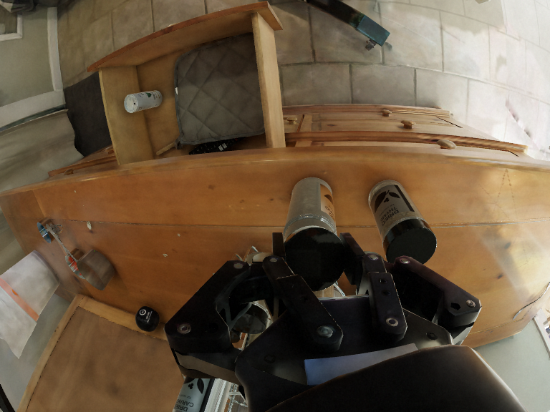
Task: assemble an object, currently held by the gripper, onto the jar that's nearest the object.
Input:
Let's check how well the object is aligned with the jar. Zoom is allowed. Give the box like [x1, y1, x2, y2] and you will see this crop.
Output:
[260, 190, 380, 310]
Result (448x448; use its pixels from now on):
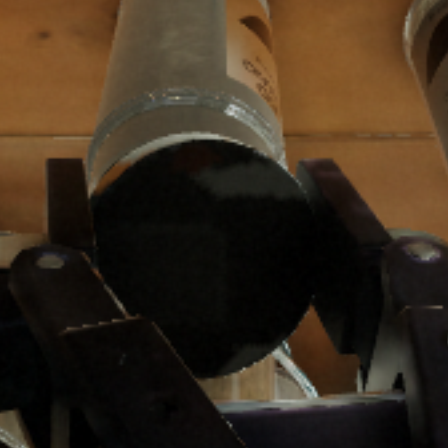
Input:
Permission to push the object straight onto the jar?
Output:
Not yet. Swing the object's tail end 11 degrees to the left and 30 degrees further from the camera, pivoting on its leading end. Move the object 2 mm to the left and 3 mm further from the camera. Then guide it straight on.
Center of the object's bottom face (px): [192, 249]
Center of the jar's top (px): [182, 216]
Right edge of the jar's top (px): [281, 221]
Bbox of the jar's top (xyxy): [84, 135, 281, 287]
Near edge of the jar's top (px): [187, 134]
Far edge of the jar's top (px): [178, 287]
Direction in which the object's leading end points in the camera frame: [-0.03, 0.00, 1.00]
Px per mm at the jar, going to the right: 4.9
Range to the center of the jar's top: 18.0 cm
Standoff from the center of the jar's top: 12 mm
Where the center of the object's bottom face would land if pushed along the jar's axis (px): [194, 207]
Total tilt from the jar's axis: 32 degrees
